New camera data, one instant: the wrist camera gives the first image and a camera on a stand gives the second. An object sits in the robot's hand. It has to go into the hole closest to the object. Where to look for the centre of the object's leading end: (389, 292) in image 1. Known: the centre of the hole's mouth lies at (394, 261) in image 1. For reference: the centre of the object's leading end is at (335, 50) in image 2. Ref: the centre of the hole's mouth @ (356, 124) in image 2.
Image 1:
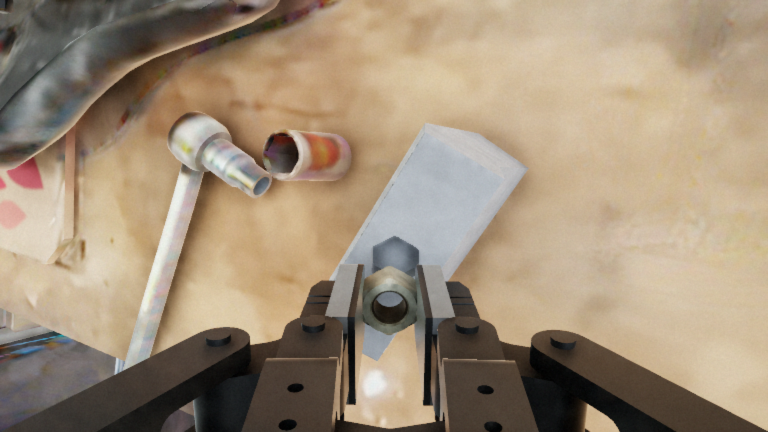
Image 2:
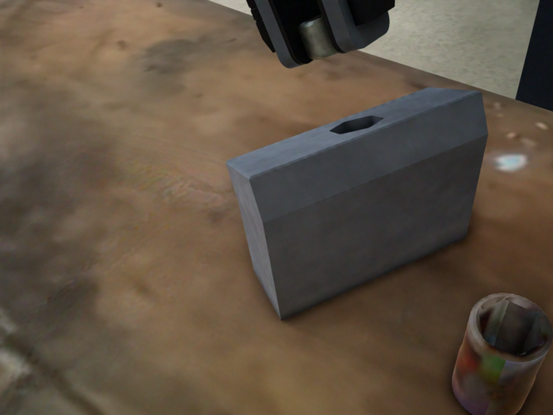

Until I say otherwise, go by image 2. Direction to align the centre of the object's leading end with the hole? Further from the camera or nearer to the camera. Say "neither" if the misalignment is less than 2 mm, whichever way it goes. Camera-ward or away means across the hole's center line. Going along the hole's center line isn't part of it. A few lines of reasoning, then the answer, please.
Image 2: leading end at (335, 50), hole at (356, 124)
Image 1: leading end at (389, 292), hole at (394, 261)
Let g be the gap along the axis, d the offset away from image 2's camera, and s the offset to the right in image 2
s ≈ -0.9 mm
In image 2 it looks 23.3 mm out along the axis: 0.97 g + 0.23 d = 23.3
In image 1 it looks -0.2 mm across the axis (right is positive): 0.69 d - 0.73 s = -0.2
Solving: g = 24.3 mm, d = -1.2 mm
Final answer: neither
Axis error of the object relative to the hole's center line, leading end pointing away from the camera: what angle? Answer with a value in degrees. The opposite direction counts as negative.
2
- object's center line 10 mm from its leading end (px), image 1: (389, 307)
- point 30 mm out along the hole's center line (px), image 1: (388, 307)
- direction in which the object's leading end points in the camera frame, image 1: [0.01, -0.27, 0.96]
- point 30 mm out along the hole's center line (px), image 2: (333, 30)
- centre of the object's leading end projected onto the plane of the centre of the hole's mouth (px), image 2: (353, 126)
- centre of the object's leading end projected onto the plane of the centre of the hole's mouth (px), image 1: (394, 256)
